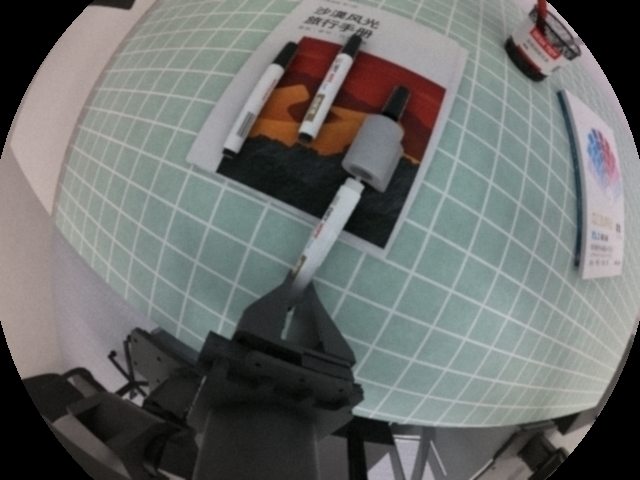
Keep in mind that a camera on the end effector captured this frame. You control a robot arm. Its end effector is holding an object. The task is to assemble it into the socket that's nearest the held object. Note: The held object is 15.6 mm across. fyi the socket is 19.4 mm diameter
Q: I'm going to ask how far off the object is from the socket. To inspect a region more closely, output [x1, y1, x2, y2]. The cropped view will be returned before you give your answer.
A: [300, 160, 400, 260]
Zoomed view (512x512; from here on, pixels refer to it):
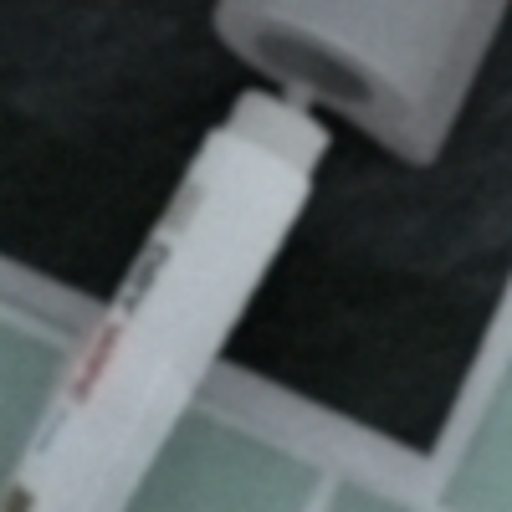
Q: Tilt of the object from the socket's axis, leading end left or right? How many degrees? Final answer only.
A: 3° right
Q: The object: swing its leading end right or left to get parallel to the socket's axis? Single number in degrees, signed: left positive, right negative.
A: +3
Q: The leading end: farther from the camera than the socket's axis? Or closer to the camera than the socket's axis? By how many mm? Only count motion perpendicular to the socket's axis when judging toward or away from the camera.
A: Hard to tell from this view: probably between 7 mm closer and 5 mm farther. A closer look or another angle would help.
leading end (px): [306, 81]
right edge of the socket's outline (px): [373, 99]
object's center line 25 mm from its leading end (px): [220, 230]
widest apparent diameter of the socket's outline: 136 px
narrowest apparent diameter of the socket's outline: 38 px
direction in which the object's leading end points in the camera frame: [0.50, -0.86, -0.09]
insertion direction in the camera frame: [0.46, -0.89, -0.06]
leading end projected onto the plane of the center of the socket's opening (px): [312, 69]
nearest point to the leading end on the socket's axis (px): [306, 80]
